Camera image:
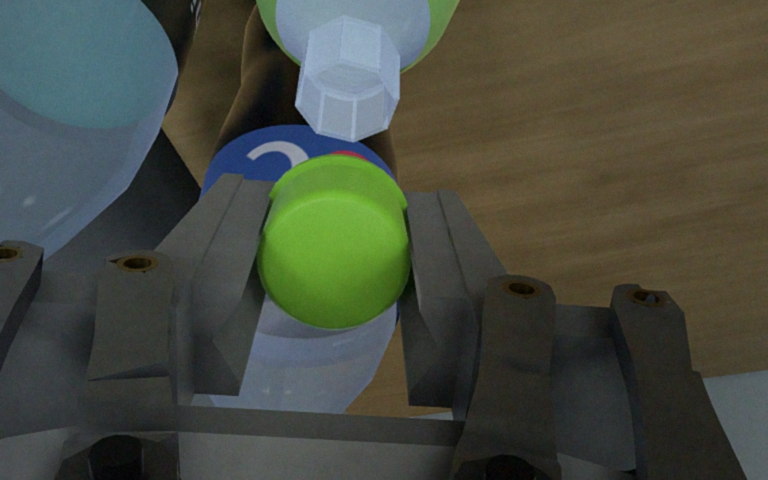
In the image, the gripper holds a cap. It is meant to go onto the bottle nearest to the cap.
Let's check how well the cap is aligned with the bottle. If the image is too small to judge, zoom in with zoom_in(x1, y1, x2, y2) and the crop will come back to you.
zoom_in(160, 30, 530, 400)
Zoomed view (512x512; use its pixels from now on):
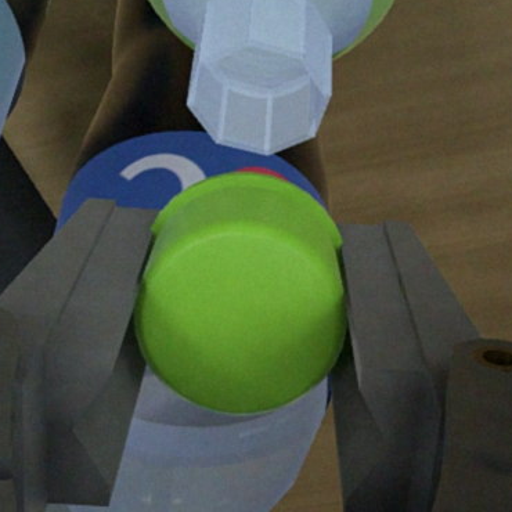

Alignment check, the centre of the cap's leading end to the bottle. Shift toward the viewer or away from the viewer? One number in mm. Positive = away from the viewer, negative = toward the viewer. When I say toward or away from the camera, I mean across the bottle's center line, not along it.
-1.7

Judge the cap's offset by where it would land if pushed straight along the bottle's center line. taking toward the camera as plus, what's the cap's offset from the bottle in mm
-1.7 mm

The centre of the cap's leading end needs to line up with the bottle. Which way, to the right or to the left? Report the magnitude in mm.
Right, 0.2 mm

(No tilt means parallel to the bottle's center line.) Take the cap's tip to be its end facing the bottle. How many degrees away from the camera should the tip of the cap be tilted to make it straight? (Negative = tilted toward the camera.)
-28°

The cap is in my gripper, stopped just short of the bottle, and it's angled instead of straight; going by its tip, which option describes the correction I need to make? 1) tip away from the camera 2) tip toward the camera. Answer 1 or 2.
2

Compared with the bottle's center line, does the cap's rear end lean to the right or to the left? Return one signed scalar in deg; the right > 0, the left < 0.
0
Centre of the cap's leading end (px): [244, 272]
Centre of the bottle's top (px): [258, 100]
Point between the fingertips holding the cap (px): [245, 277]
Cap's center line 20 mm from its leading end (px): [241, 317]
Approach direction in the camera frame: [0.01, -0.74, 0.67]
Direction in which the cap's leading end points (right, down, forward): [-0.03, -0.34, 0.94]
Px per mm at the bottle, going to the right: 5.4

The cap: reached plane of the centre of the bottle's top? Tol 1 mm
No
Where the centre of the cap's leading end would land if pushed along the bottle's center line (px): [257, 107]
